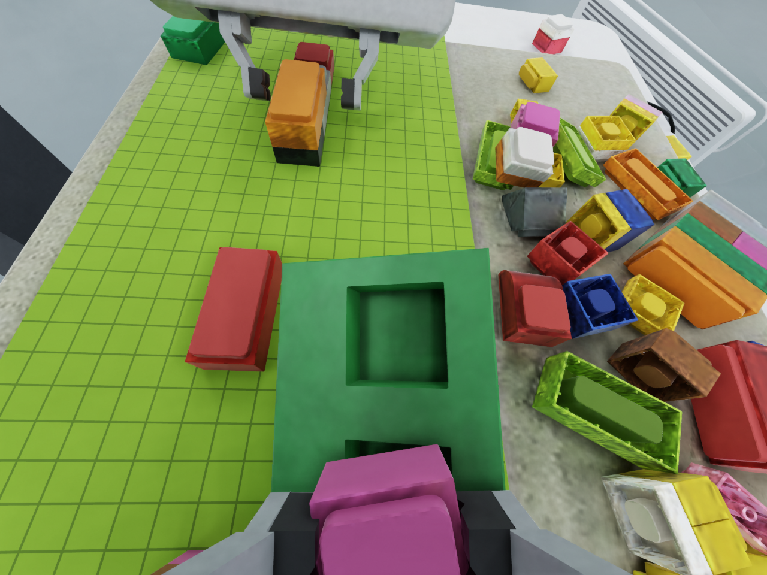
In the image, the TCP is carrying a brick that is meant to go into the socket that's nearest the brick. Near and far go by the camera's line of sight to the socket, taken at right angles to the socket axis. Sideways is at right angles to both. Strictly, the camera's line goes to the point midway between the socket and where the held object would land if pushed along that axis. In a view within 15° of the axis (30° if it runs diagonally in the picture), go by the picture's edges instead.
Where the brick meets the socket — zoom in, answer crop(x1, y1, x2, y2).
crop(270, 335, 510, 575)
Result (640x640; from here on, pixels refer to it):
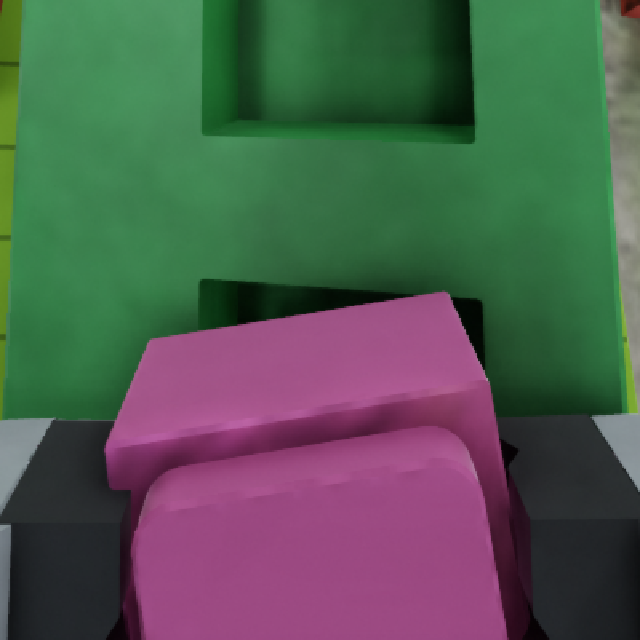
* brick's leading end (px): (321, 476)
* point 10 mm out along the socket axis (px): (316, 501)
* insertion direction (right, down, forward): [0.24, 0.16, 0.96]
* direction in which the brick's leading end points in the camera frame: [0.00, 0.12, 0.99]
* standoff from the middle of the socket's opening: 6.0 mm
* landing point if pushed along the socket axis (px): (333, 446)
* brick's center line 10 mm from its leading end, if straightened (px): (297, 538)

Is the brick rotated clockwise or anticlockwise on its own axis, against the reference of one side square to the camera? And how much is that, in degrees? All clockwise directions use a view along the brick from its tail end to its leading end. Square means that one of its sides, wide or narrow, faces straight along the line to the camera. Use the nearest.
7° anticlockwise

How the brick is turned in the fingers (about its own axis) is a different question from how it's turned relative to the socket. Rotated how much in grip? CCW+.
+8°

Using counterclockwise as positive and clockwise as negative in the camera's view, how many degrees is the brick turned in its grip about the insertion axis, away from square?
+8°

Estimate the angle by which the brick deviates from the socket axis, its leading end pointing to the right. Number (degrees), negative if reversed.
-14

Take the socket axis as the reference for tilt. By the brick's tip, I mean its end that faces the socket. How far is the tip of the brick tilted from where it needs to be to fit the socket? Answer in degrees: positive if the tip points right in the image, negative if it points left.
-14°

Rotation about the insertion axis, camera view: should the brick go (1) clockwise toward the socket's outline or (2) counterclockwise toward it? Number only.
1

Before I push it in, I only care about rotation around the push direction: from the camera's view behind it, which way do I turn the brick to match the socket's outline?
Clockwise
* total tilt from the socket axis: 14°
